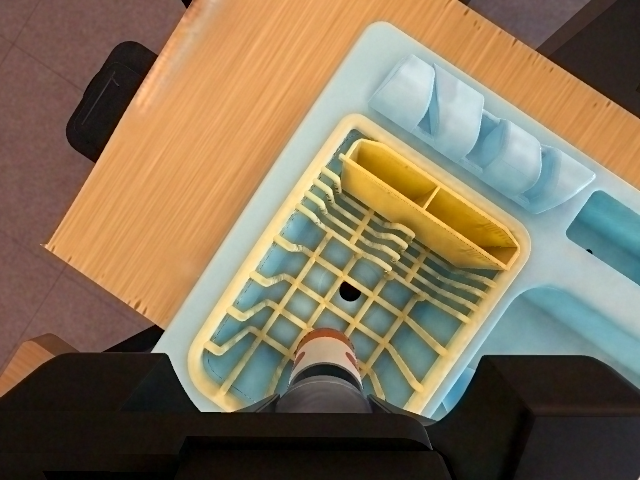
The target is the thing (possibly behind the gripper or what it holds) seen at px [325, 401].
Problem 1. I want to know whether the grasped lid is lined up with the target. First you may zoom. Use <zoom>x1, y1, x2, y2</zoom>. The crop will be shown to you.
<zoom>240, 260, 460, 480</zoom>
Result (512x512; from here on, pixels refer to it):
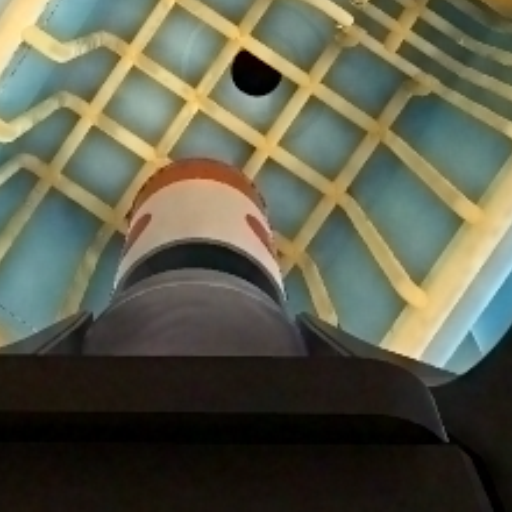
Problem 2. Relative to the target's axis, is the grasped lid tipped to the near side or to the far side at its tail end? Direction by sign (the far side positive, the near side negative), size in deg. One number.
12
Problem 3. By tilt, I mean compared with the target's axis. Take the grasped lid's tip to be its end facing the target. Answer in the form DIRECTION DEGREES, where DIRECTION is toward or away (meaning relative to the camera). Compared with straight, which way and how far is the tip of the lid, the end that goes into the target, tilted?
toward 12
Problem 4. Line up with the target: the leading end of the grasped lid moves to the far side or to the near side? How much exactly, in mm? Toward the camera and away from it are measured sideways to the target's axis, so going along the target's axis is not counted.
far side, 8.8 mm
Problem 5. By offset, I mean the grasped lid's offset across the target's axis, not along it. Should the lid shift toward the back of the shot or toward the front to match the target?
Toward the back
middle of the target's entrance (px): [198, 328]
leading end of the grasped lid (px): [193, 354]
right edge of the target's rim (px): [286, 332]
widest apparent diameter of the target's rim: 176 px
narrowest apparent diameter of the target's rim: 170 px
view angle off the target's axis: 31°
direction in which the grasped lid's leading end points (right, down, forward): [0.00, -0.24, 0.97]
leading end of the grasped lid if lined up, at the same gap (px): [196, 396]
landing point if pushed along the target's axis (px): [195, 292]
